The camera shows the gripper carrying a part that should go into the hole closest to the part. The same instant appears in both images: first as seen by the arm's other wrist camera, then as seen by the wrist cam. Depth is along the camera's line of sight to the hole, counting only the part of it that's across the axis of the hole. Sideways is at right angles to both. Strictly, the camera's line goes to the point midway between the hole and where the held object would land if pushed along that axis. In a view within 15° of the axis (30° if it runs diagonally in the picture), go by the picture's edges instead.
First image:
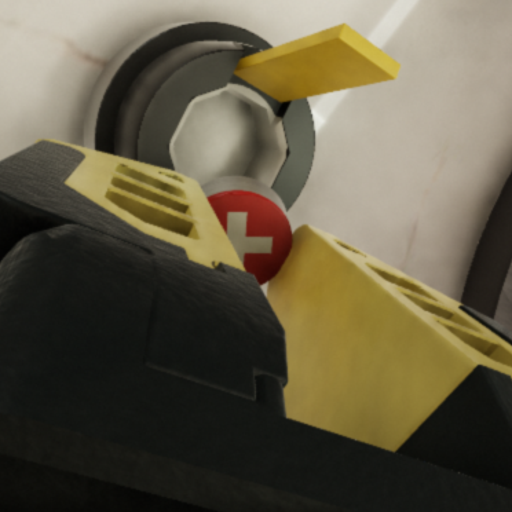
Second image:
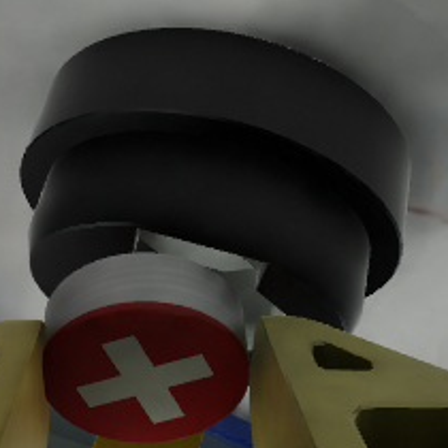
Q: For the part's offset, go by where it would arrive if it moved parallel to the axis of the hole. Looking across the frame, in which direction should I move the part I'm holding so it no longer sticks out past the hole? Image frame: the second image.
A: To the right.

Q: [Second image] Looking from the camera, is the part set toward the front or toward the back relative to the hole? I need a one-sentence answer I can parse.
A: It is set toward the front.

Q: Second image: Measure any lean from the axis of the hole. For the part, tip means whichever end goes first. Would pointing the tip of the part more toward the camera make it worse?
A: No

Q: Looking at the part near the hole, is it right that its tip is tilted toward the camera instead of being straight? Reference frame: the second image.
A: No

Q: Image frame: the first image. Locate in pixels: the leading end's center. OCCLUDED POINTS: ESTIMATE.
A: (233,224)

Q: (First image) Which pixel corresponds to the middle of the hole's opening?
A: (227,157)

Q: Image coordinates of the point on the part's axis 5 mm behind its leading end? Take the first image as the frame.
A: (234,236)

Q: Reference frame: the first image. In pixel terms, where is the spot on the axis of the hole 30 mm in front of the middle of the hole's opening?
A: (297,189)

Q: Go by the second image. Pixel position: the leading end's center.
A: (144,321)

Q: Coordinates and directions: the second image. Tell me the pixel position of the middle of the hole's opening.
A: (184,302)

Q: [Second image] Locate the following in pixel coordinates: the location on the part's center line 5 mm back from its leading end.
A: (144,357)

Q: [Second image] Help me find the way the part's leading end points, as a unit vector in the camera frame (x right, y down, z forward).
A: [0.00, -0.57, 0.82]

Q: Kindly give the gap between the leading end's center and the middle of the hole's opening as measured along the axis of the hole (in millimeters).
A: 8 mm

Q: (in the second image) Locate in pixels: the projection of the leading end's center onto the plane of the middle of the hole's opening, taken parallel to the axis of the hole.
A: (161,255)

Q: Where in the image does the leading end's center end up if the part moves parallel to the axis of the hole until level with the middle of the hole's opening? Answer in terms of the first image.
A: (218,214)

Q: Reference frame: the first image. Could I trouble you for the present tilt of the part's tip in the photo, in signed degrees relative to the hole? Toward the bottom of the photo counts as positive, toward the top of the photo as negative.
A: -20.5°

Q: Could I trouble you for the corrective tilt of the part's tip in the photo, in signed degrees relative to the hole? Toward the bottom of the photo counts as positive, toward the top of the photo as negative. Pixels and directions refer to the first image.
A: +20.5°
